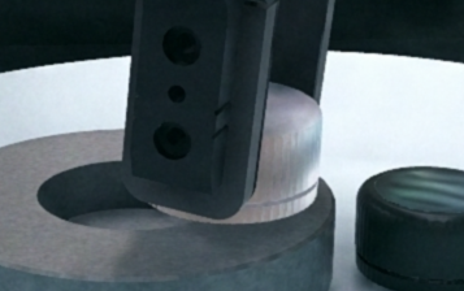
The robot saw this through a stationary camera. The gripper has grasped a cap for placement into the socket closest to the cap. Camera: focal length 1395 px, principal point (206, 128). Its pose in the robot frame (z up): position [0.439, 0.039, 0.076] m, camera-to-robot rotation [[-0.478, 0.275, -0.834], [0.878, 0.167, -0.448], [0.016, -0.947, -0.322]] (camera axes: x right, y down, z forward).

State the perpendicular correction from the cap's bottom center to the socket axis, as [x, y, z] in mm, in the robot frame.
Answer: [3.6, -18.4, 0.0]
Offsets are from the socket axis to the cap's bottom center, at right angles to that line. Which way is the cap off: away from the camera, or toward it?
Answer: toward
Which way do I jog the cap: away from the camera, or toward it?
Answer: away
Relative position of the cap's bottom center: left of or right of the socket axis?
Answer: right
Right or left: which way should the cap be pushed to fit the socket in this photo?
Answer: It should be pushed to the left.
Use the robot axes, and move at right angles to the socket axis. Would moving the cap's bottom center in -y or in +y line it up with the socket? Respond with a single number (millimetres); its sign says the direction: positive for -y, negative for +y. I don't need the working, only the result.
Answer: 18.4
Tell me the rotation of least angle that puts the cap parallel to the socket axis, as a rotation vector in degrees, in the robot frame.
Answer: [0, 0, 0]
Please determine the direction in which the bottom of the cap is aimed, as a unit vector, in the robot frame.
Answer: [0.00, 0.00, -1.00]
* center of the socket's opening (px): (132, 192)
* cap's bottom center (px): (228, 191)
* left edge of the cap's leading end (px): (140, 190)
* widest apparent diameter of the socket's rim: 190 px
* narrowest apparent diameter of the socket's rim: 69 px
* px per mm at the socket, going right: 5.3
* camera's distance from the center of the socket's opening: 26.2 cm
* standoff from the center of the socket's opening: 2.9 mm
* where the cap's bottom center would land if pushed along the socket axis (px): (228, 205)
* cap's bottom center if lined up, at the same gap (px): (132, 178)
